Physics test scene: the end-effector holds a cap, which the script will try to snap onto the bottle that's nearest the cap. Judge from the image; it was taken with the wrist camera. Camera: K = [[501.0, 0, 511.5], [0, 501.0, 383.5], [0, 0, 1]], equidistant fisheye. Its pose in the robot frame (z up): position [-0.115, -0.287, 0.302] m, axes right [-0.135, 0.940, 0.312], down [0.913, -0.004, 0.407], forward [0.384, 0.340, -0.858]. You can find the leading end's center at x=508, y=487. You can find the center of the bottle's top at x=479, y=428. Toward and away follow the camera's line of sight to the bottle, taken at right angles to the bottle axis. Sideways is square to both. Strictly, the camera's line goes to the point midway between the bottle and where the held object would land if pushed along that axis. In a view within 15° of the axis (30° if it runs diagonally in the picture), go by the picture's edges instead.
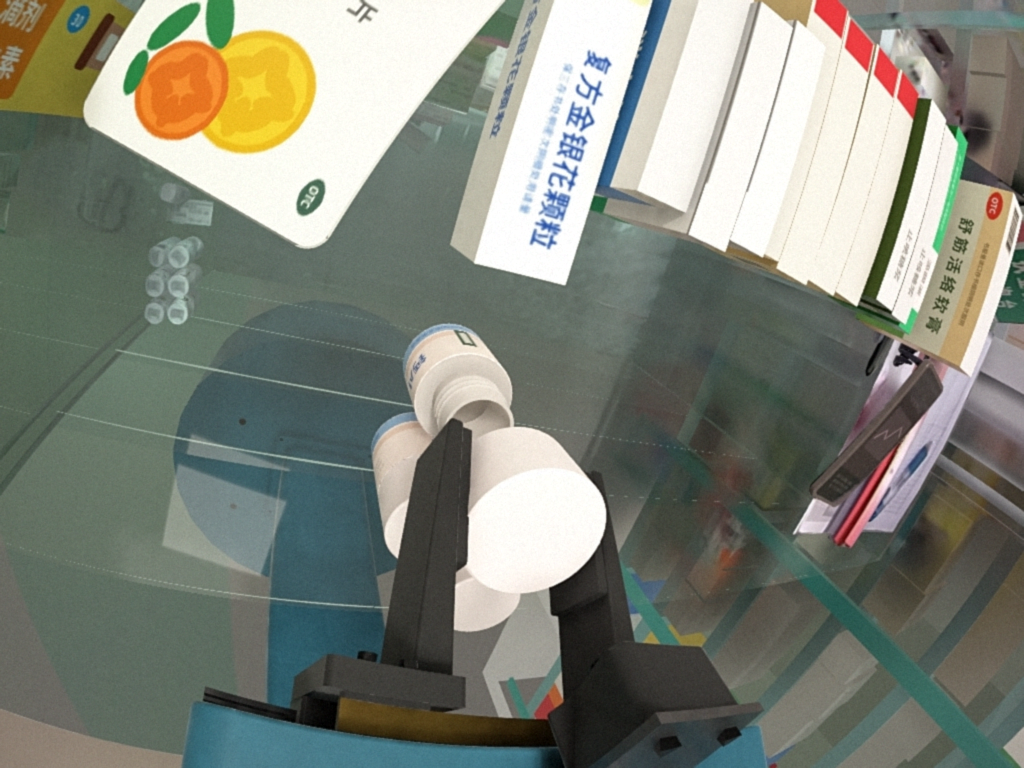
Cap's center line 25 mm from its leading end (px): x=534, y=534
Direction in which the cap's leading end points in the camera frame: [-0.28, -0.32, 0.90]
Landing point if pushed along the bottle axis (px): x=478, y=430

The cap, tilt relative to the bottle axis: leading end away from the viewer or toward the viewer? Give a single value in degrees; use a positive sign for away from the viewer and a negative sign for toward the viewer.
6

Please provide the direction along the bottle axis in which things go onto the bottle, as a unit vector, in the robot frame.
[0.00, 0.00, -1.00]

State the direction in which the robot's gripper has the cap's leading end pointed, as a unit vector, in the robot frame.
[0.09, 0.05, -0.99]

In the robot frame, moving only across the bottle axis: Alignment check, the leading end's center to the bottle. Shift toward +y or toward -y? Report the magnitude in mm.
0 mm

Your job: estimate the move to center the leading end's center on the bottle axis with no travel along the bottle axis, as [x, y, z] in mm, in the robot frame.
[-0.8, 0.3, 0.0]
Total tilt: 6°
